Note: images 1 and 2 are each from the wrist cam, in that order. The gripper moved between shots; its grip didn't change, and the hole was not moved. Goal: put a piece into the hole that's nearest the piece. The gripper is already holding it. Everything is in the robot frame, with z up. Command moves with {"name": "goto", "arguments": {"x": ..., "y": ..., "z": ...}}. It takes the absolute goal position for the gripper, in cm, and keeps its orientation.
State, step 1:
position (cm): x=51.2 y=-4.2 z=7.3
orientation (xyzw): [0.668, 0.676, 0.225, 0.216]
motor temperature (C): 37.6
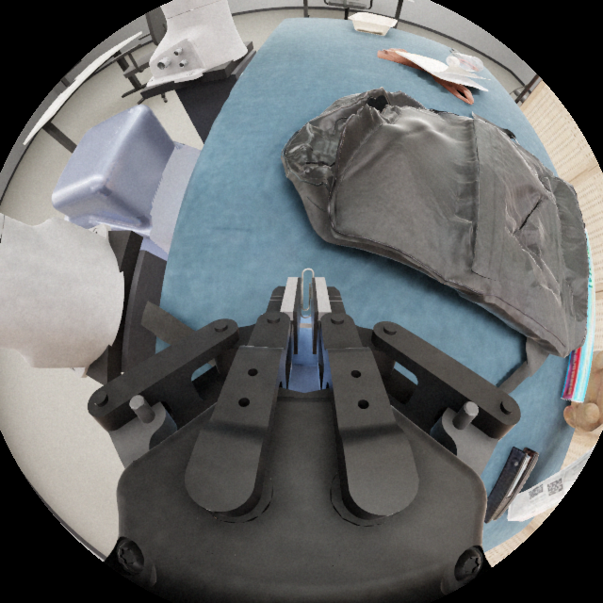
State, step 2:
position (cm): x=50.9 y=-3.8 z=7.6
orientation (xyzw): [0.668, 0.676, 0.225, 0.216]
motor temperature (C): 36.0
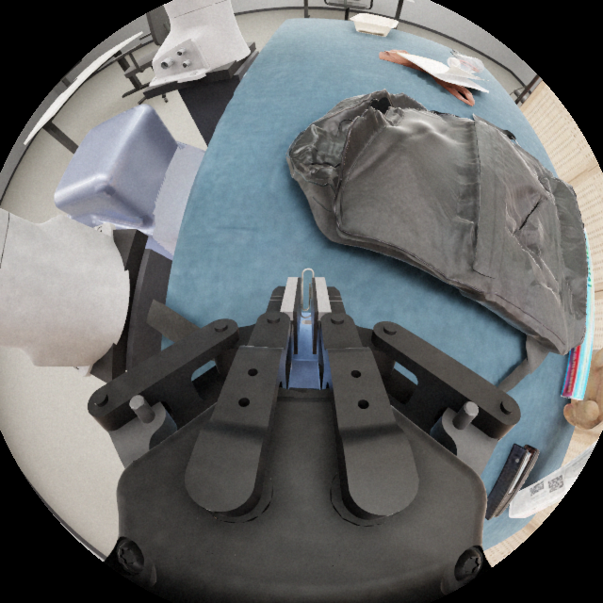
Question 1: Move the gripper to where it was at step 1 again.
{"name": "goto", "arguments": {"x": 51.2, "y": -4.2, "z": 7.3}}

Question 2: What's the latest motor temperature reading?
36.0 C
